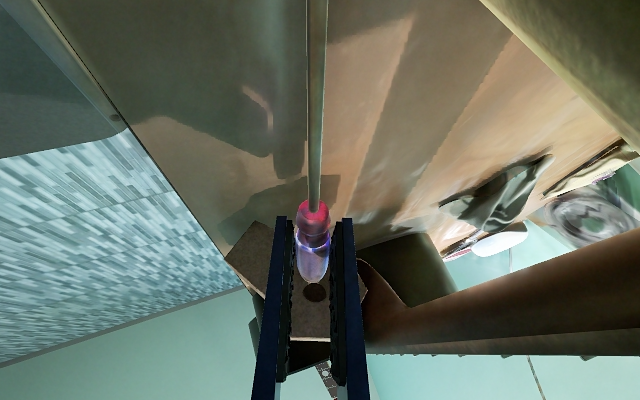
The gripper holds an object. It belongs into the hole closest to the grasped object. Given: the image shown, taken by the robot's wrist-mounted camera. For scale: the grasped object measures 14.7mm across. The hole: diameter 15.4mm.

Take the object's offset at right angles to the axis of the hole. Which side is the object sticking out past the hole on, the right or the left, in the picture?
left
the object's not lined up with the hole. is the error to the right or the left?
to the left
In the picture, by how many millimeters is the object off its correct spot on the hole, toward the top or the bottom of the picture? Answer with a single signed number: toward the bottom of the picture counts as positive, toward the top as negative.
-4.4 mm
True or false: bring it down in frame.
True
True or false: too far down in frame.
False
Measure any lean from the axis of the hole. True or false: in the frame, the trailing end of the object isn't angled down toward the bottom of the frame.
True
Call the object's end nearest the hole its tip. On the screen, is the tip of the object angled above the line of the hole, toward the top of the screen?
No
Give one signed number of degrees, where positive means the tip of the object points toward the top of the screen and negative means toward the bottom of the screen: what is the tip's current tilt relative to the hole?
-8.0
